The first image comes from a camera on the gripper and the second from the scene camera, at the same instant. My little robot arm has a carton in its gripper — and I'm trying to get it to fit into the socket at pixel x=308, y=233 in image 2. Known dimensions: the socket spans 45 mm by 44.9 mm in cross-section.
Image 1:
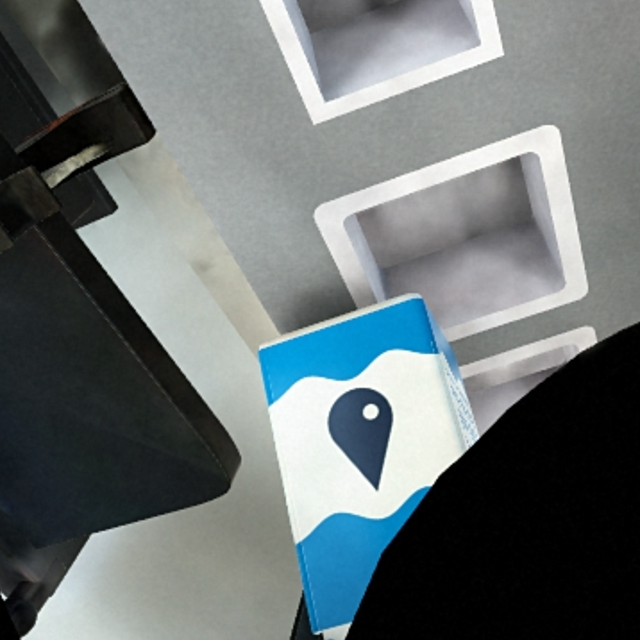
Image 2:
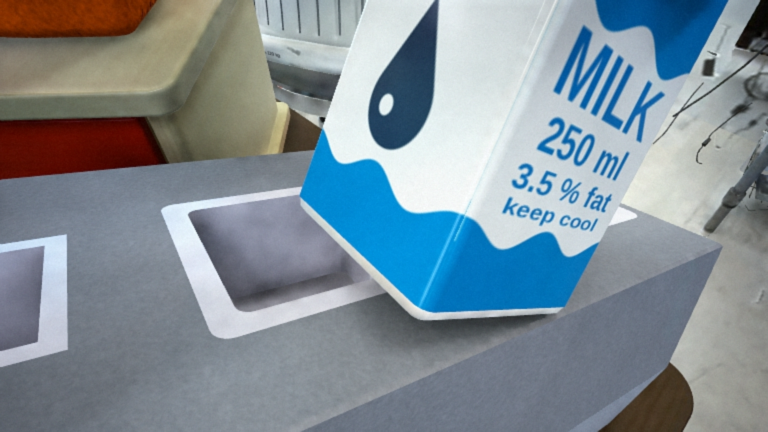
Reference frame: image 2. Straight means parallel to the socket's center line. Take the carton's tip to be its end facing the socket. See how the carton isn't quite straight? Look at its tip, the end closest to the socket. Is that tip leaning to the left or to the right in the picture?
Left
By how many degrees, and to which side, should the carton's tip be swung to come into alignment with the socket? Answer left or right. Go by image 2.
16 degrees, right
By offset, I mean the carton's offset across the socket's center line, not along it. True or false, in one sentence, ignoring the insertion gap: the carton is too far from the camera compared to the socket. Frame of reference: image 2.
False, it is not too far from the camera.
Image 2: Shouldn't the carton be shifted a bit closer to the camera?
No
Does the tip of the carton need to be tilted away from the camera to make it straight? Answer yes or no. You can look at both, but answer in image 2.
yes
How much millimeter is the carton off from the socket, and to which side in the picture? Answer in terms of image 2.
24.6 mm to the right
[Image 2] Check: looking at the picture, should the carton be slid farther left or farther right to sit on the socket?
Farther left
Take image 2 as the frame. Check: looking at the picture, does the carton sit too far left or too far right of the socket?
Too far right
